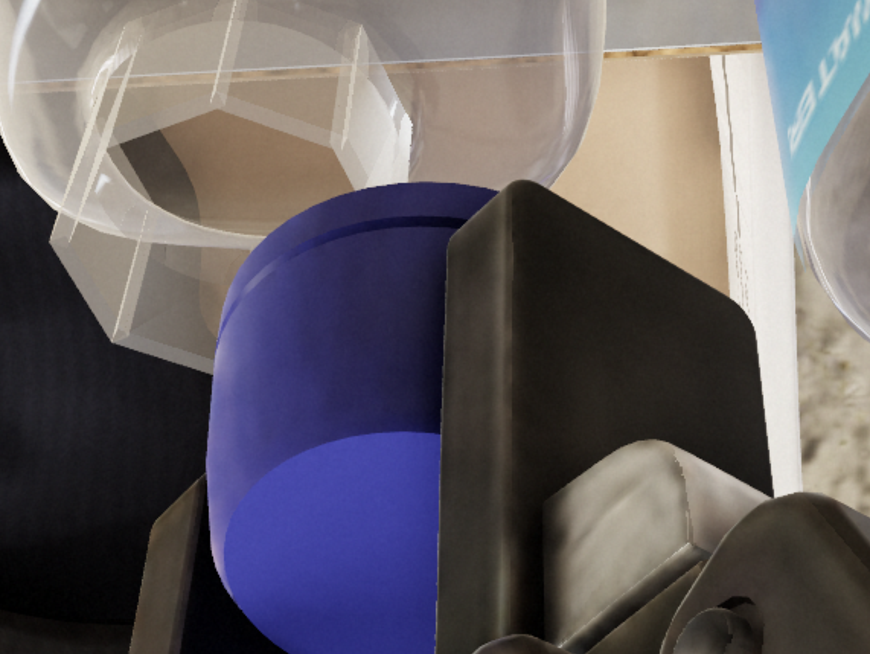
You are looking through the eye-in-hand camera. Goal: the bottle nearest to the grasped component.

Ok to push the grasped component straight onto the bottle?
No. Swing the grasped component's back end 7° toward the viewer, pivoting on its leading end. Shift the grasped component 16 mm to the left. Then guide it straight on.
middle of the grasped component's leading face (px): (438, 340)
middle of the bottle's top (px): (227, 242)
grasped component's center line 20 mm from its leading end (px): (417, 550)
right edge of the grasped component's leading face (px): (652, 367)
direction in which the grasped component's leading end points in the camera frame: [0.00, -0.59, 0.81]
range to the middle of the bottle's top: 17.4 cm
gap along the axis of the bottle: 8 mm
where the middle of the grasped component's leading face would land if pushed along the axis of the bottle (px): (442, 274)
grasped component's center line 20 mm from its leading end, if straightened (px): (429, 525)
